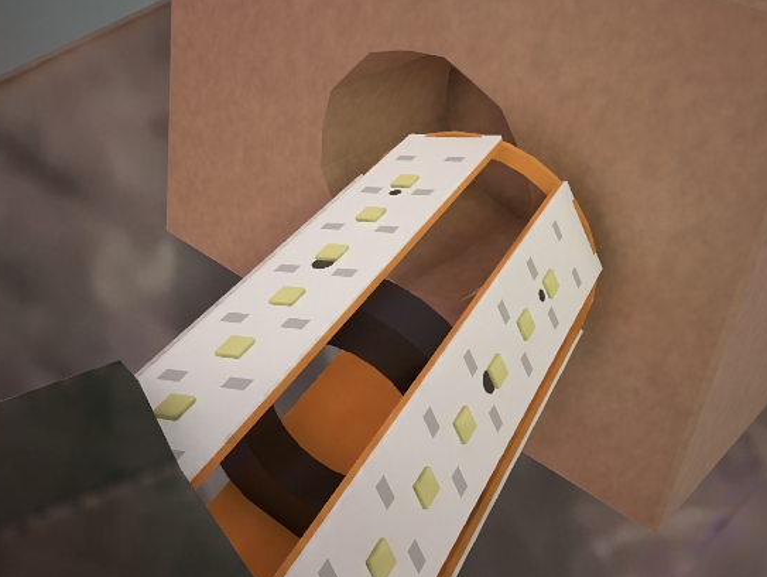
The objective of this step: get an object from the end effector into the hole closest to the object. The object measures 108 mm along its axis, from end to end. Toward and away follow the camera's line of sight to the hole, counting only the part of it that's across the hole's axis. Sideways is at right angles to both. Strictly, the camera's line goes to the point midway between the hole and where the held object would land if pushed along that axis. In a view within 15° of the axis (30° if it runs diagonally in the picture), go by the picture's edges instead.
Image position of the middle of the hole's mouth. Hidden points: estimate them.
(418, 178)

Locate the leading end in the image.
(468, 254)

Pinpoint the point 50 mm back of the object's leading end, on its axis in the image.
(317, 448)

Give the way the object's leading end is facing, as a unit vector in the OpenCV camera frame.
[0.40, -0.42, 0.81]

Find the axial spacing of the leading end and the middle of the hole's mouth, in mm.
7.8 mm

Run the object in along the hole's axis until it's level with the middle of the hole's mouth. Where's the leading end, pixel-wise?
(497, 236)

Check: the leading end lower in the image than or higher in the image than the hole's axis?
lower

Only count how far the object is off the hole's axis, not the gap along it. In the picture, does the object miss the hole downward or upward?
It misses downward in the picture.

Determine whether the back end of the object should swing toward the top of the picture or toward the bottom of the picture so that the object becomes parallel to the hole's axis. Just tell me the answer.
up

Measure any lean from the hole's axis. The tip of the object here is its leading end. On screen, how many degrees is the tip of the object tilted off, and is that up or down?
10°, up

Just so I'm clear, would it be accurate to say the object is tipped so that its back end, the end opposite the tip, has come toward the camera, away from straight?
Yes

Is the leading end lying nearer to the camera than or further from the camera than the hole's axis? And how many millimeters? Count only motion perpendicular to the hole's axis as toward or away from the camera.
nearer, 8.7 mm

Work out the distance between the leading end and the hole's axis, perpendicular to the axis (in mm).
16.5 mm

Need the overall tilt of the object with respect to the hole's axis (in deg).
15°
